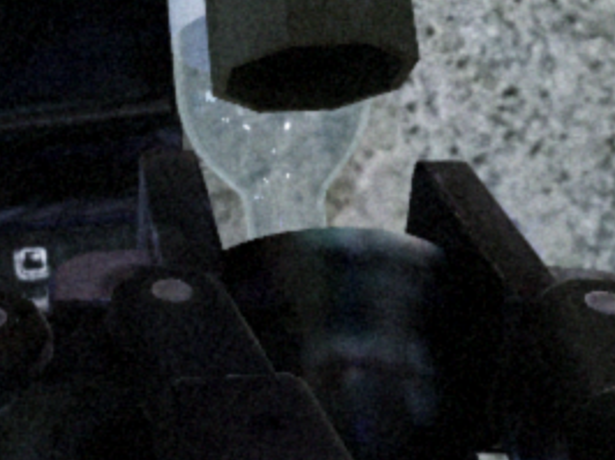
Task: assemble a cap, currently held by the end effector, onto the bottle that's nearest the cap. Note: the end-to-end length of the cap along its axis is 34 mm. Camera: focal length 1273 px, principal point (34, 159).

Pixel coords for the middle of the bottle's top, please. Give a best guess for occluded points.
(312, 78)
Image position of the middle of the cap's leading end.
(322, 278)
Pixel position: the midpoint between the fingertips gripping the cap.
(298, 218)
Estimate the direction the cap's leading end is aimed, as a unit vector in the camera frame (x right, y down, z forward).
[0.02, -0.89, 0.46]
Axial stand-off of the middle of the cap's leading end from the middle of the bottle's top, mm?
23.9 mm
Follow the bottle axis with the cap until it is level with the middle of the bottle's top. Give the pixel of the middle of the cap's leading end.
(303, 96)
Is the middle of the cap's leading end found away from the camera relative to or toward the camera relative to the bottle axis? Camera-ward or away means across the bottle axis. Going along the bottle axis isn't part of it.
away
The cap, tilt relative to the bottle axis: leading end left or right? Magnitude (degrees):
right, 1°
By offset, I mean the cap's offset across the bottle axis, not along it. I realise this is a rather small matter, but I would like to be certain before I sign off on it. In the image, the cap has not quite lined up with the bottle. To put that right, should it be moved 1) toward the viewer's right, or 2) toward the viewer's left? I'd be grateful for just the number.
1
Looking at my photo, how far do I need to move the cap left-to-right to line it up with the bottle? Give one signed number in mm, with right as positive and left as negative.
+1.4 mm
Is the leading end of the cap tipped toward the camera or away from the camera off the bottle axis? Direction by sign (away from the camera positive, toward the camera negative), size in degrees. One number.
10
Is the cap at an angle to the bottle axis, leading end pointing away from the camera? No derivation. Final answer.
yes
